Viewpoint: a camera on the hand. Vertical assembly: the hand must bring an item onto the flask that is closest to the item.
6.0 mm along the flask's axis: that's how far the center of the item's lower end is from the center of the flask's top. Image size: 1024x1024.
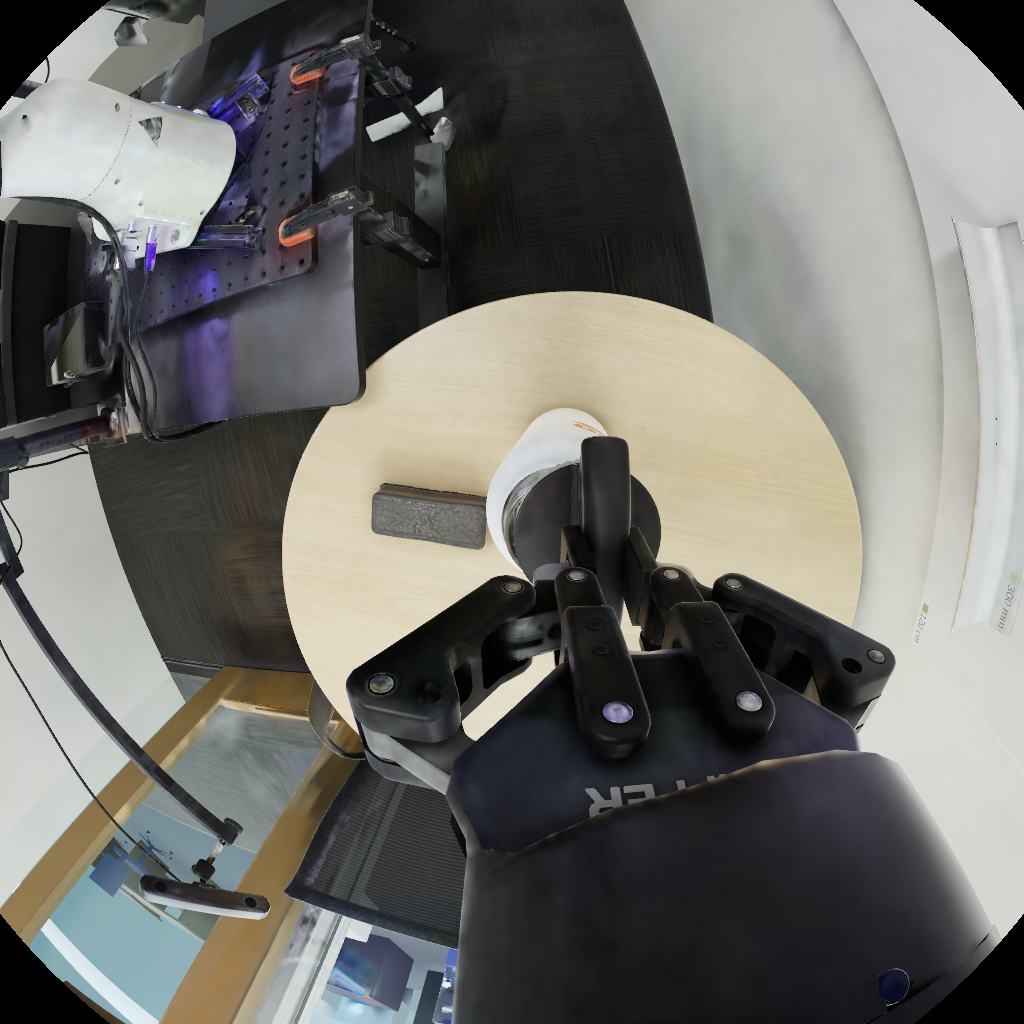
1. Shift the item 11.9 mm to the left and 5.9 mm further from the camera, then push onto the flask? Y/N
No. Swing the item's tail end 5 deg to the left and 7 deg further from the camera, pivoting on its leading end. Then make that move, and slide it straight on.
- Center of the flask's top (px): [560, 534]
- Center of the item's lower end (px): [583, 527]
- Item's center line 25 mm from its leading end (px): [590, 540]
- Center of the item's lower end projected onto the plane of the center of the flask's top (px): [583, 523]
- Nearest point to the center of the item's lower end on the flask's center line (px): [559, 539]
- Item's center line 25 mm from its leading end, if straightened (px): [585, 547]
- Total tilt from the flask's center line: 9 deg
